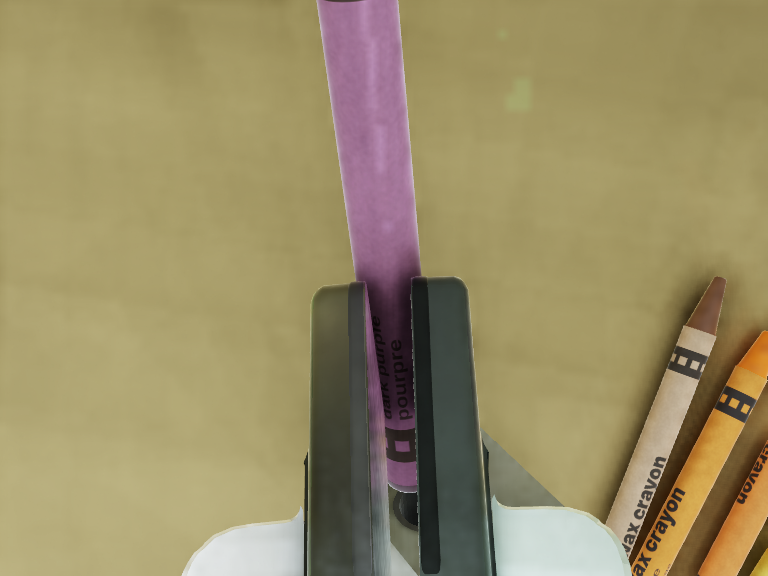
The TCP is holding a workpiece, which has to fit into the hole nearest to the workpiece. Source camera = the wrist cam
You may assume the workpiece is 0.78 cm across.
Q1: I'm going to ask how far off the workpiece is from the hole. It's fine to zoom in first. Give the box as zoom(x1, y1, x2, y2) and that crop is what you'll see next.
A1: zoom(280, 246, 610, 576)
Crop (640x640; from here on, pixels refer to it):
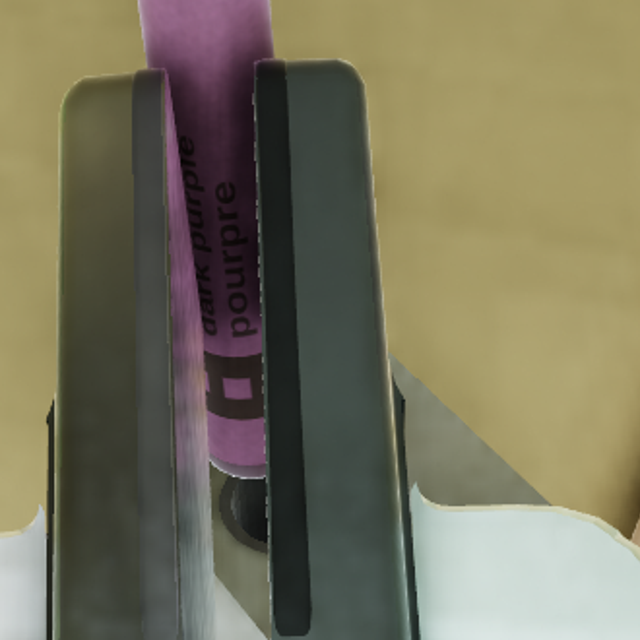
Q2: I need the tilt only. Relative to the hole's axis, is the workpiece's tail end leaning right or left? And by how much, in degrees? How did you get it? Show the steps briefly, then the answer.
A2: Leading end at x=253, y=442
30 mm back along its center line: x=216, y=113
If it were straight, that would be at x=224, y=118
The difference has a component of 7.0 px left
At about 16.02 px/mm, that's 7.0 / 16.02 = 0.4 mm
Its tail end leans asin(0.4 / 30) = 1° that way, so its leading end points right
Answer: left, 1°
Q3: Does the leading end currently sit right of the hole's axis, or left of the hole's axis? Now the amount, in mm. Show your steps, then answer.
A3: Leading end at x=253, y=442, hole at x=285, y=501
Gap along the axis ≈ 12.1 mm
Pushed straight in, it lands at x=263, y=548
Its miss has a component of 25.6 px left
Scale that way ≈ 12.79 px/mm
Offset = 25.6 / 12.79 = 2.0 mm
Answer: left, 2.0 mm
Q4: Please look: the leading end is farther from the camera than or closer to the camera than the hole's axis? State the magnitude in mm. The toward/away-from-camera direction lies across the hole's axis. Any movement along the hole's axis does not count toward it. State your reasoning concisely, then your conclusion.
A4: Leading end at x=253, y=442, hole at x=285, y=501
Gap along the axis ≈ 12.1 mm
Pushed straight in, it lands at x=263, y=548
Its miss has a component of 45.6 px closer to the camera
Scale that way ≈ 10.33 px/mm
Offset = 45.6 / 10.33 = 4.4 mm
Answer: closer, 4.4 mm
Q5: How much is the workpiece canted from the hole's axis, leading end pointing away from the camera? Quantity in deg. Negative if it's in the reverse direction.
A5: -1
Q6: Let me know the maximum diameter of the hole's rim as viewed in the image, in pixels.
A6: 107 px
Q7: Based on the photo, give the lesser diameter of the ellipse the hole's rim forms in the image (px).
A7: 85 px
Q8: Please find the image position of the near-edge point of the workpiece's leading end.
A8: x=256, y=482
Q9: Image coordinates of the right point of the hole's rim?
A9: x=339, y=496
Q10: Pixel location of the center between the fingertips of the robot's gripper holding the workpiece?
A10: x=219, y=145
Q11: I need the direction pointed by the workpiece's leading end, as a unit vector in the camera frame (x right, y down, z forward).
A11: [0.10, 0.81, 0.58]
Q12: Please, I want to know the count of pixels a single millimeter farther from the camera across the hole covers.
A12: 10.1
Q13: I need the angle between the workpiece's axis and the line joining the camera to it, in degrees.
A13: 42°
